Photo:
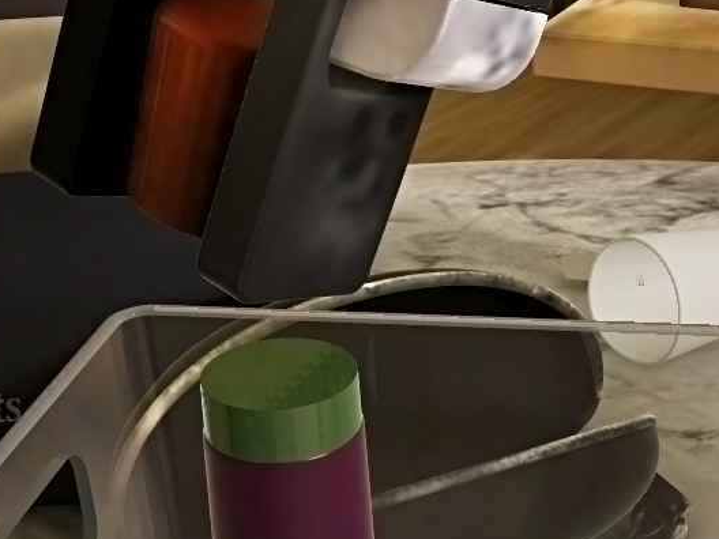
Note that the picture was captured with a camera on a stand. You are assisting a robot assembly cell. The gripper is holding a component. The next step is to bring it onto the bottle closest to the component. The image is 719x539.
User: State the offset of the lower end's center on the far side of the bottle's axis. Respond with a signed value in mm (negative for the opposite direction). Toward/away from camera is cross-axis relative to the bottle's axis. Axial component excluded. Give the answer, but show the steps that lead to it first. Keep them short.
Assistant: Lower end at (230, 203), bottle at (279, 371)
Gap along the axis ≈ 27.8 mm
Pushed straight on, it lands at (252, 415)
Its miss has a component of 41.2 px toward the camera
Scale that way ≈ 3.65 px/mm
Offset = 41.2 / 3.65 = 11.3 mm
Answer: -11.3
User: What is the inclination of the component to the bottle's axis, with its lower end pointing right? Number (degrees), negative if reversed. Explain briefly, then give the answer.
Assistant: Lower end at (230, 203)
20 mm back along its center line: (261, 37)
If it were straight, that would be at (213, 32)
The difference has a component of 47.4 px right
At about 9.2 px/mm, that's 47.4 / 9.2 = 5.2 mm
Its back end leans asin(5.2 / 20) = 15° that way, so its lower end points left
Answer: -15
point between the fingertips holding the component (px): (192, 229)
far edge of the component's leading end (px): (229, 164)
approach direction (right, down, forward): [0.04, 0.90, 0.42]
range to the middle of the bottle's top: 19.5 cm
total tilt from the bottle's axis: 15°
